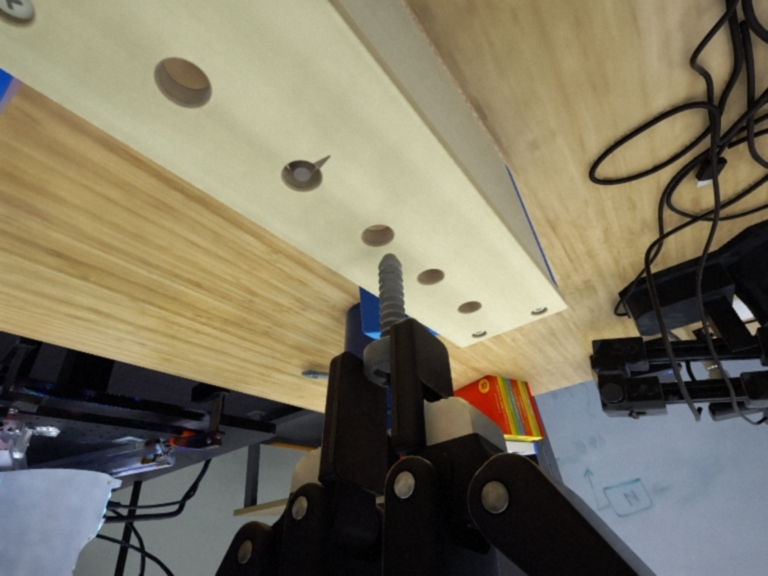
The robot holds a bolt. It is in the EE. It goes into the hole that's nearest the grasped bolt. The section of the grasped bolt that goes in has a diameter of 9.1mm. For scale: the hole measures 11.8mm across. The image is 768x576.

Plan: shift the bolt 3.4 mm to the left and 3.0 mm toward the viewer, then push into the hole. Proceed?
Not yet. Swing the bolt's rear end 4.0° to the right and 6.6° away from the viewer, pivoting on its leading end. Then make that move, and slide it straight in.
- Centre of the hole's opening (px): (378, 236)
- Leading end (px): (389, 258)
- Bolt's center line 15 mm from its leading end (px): (391, 288)
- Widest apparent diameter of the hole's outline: 31 px
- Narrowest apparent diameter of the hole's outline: 20 px
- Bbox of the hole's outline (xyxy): [362, 225, 393, 246]
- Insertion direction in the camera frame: [-0.10, -0.83, 0.55]
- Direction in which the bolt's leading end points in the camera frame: [-0.03, -0.77, 0.64]
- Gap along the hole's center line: 9.4 mm
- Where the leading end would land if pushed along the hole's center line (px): (387, 239)
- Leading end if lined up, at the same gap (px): (380, 254)
